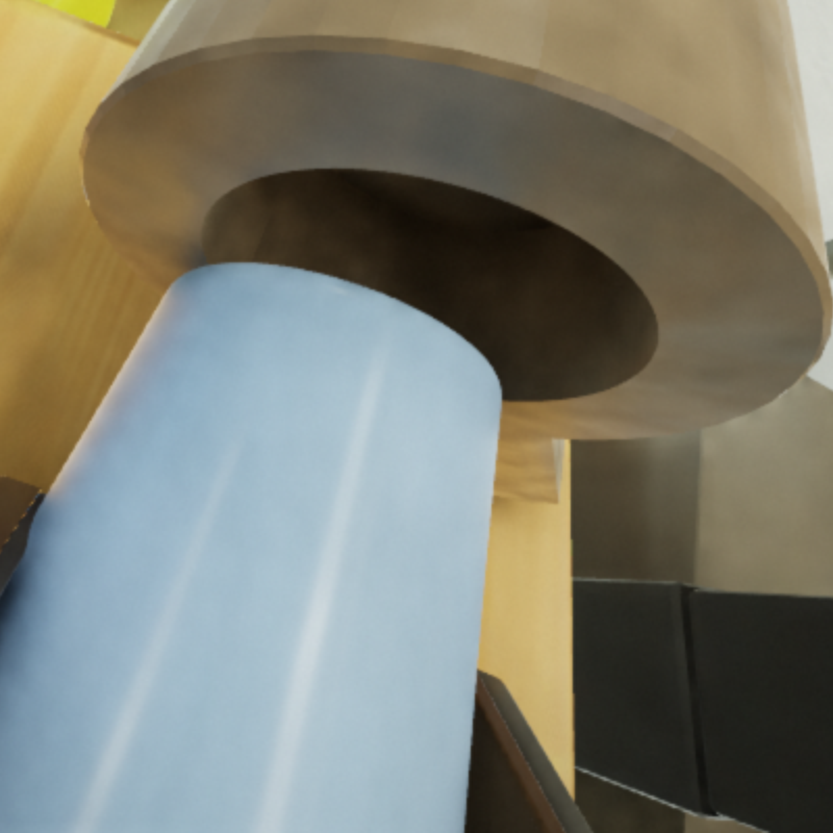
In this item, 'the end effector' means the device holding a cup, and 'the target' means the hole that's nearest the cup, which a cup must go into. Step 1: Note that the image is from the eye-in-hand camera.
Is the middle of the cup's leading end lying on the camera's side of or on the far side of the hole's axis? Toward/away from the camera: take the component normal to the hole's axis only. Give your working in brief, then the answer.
Leading end at (333, 346), hole at (415, 309)
Gap along the axis ≈ 1.1 mm
Pushed straight in, it lands at (336, 337)
Its miss has a component of 48.7 px away from the camera
Scale that way ≈ 3.75 px/mm
Offset = 48.7 / 3.75 = 13.0 mm
Answer: Far side
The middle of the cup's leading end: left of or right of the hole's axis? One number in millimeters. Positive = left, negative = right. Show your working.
Leading end at (333, 346), hole at (415, 309)
Gap along the axis ≈ 1.1 mm
Pushed straight in, it lands at (336, 337)
Its miss has a component of 68.1 px left
Scale that way ≈ 9.58 px/mm
Offset = 68.1 / 9.58 = 7.1 mm
Answer: 7.1
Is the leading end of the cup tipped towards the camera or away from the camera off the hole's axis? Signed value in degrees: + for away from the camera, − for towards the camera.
-1
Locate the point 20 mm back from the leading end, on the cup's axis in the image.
(270, 541)
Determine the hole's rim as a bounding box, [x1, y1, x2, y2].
[201, 168, 658, 401]
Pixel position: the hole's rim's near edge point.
(464, 187)
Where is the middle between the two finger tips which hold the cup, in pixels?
(210, 675)
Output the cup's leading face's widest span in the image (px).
346 px
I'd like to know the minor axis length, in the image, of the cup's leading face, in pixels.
120 px
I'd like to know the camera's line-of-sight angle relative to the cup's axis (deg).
71°
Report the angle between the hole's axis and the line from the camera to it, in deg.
65°
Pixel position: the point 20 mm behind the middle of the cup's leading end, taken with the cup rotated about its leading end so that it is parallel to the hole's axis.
(271, 542)
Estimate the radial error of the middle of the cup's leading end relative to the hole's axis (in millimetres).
14.8 mm
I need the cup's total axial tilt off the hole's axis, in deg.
1°
